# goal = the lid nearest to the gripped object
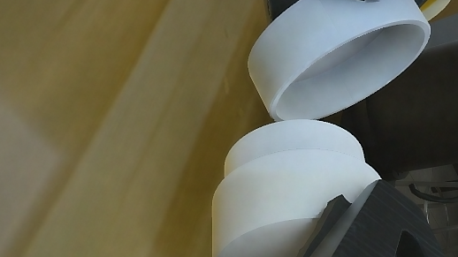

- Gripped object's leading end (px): (293, 166)
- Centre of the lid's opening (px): (349, 77)
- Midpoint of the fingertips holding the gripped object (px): (310, 250)
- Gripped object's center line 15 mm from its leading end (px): (300, 227)
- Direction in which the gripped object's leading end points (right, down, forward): [-0.02, -0.80, 0.61]
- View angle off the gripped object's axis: 52 degrees
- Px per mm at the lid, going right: 5.4
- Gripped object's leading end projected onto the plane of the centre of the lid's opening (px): (276, 133)
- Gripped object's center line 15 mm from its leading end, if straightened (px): (325, 231)
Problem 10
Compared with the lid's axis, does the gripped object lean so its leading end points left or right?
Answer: Right
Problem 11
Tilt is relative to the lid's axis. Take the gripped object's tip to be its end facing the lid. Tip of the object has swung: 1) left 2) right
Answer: 2
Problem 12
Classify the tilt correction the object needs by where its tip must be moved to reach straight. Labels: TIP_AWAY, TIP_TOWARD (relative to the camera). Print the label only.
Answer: TIP_TOWARD
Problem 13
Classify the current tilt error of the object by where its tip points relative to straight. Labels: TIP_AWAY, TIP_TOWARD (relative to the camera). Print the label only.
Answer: TIP_AWAY
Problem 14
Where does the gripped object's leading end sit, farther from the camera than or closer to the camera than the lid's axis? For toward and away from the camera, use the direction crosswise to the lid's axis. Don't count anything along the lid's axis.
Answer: Farther
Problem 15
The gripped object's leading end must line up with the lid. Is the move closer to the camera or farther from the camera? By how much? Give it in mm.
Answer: Closer, 9.5 mm
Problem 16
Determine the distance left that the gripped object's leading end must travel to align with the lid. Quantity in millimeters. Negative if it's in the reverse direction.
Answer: -17.9
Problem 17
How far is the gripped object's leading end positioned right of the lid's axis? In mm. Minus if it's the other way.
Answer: -17.9
